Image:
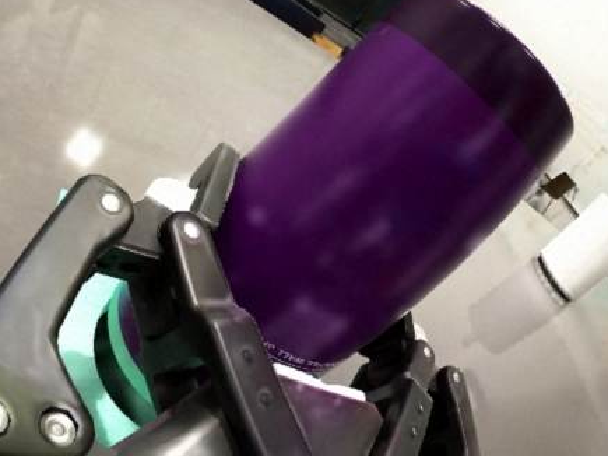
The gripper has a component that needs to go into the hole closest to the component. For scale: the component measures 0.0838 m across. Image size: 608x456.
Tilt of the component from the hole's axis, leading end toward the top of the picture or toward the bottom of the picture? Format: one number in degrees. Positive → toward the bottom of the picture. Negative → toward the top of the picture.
+8.7
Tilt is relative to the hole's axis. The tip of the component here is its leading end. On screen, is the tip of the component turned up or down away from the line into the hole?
down
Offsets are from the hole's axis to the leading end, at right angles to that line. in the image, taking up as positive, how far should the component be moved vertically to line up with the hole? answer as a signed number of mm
-4.3 mm
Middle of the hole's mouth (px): x=187, y=354
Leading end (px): x=196, y=340
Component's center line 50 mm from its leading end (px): x=268, y=283
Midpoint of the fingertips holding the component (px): x=306, y=208
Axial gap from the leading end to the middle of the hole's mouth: 9.0 mm
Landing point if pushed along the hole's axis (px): x=188, y=346
